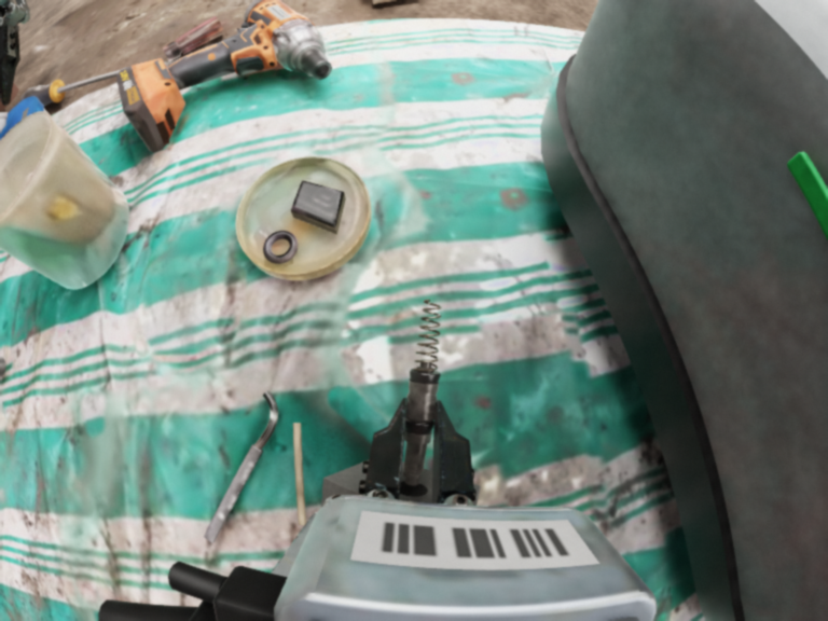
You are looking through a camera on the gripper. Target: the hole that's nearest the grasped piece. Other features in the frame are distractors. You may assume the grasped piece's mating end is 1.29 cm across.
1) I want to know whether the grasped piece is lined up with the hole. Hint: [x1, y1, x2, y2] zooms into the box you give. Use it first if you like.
[300, 410, 420, 530]
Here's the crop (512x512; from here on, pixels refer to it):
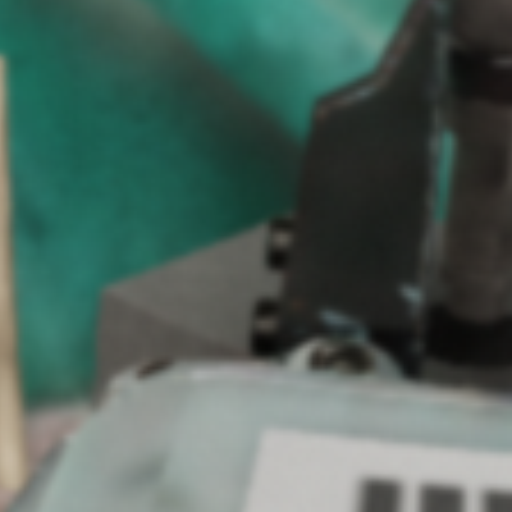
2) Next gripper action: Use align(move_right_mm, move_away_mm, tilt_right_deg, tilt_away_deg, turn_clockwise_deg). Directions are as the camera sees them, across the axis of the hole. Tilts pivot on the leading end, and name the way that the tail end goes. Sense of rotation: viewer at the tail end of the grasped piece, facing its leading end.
align(-0.4, -0.2, 1, 1, 0)
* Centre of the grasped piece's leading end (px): [476, 309]
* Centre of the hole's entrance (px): [469, 334]
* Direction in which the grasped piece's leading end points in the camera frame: [-0.11, 0.99, 0.03]
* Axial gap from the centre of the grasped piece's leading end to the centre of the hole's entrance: 3 mm
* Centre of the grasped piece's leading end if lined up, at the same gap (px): [473, 309]
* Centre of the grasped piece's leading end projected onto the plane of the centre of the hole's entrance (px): [472, 334]
